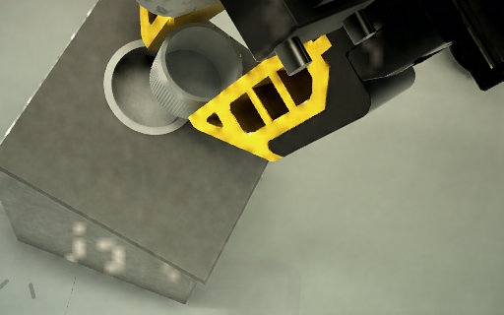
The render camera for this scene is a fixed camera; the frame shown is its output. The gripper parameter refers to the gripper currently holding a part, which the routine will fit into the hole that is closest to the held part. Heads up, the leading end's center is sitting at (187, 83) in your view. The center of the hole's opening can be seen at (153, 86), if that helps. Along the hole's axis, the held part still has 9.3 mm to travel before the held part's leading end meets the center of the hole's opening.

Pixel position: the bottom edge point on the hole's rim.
(152, 127)
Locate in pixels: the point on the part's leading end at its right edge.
(223, 86)
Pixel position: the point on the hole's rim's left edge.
(111, 82)
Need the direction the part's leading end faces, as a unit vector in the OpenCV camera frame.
[-0.35, 0.24, 0.91]
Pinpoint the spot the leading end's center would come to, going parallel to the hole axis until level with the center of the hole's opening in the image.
(179, 88)
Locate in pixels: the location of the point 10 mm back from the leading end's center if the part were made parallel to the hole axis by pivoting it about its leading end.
(196, 76)
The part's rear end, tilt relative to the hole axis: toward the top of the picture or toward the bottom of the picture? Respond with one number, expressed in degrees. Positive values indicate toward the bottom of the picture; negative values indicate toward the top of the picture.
-8
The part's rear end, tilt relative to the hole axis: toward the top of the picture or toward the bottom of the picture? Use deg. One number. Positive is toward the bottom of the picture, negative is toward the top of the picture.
-8
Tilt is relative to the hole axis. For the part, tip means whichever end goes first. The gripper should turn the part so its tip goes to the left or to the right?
So the tip goes to the left.
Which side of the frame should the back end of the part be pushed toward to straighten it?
Right
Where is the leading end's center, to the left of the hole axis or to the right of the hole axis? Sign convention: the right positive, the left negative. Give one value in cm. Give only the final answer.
1.0
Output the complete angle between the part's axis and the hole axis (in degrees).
8
